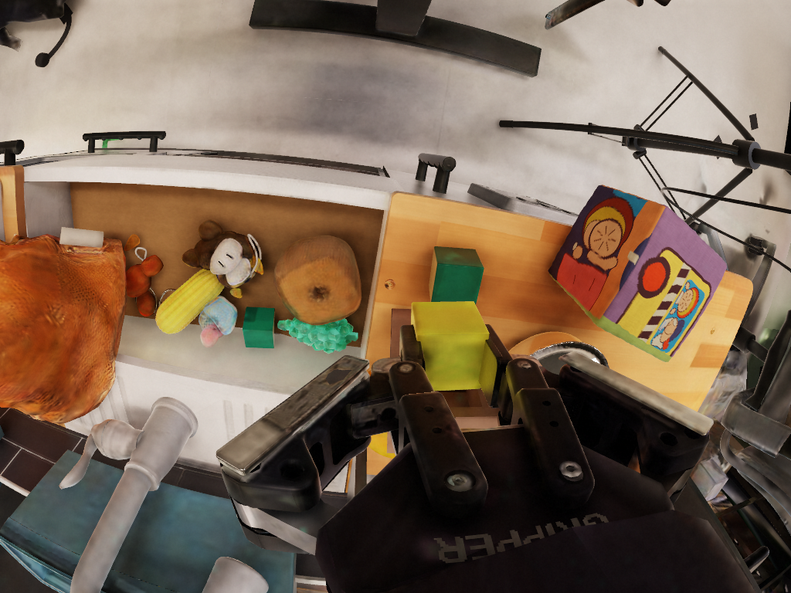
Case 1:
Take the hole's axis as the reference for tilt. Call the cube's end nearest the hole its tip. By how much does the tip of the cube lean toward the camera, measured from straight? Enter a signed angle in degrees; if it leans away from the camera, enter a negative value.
-4°
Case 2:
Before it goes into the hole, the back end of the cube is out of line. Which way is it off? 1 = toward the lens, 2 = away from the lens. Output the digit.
1
